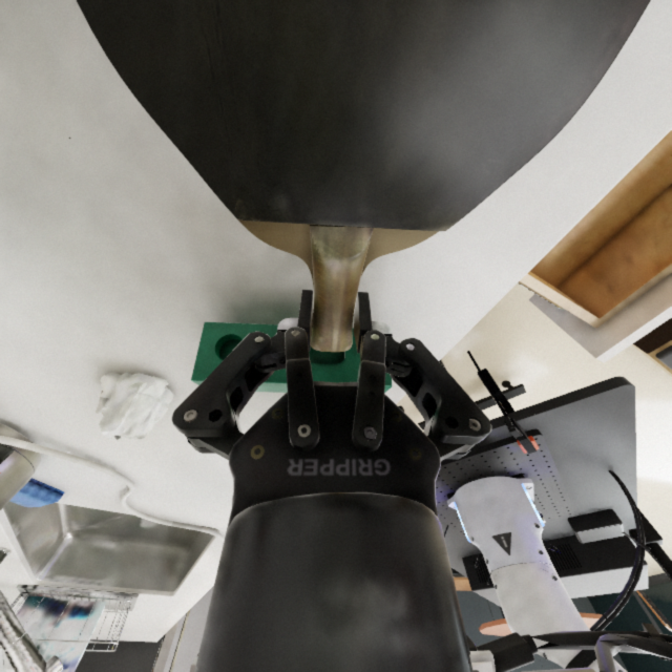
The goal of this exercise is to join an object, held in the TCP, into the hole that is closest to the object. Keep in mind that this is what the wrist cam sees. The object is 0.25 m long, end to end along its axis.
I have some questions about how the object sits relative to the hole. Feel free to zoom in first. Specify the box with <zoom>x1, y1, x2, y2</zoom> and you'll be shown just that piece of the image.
<zoom>240, 220, 450, 430</zoom>
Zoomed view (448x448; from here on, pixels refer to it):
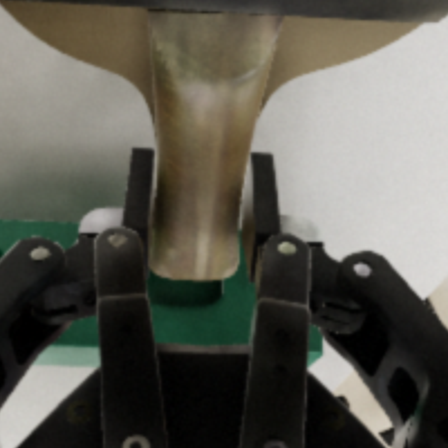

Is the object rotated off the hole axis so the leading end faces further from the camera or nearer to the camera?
nearer
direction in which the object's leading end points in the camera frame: [-0.08, 0.58, 0.81]
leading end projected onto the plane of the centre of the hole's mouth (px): [189, 277]
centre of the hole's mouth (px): [180, 277]
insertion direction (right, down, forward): [-0.06, 0.40, 0.92]
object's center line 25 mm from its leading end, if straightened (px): [194, 227]

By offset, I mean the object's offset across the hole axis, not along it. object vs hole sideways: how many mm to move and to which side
3.3 mm, left
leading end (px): [191, 257]
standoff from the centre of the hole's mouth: 20.7 mm

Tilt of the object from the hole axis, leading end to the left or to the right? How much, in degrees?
0.3 degrees left
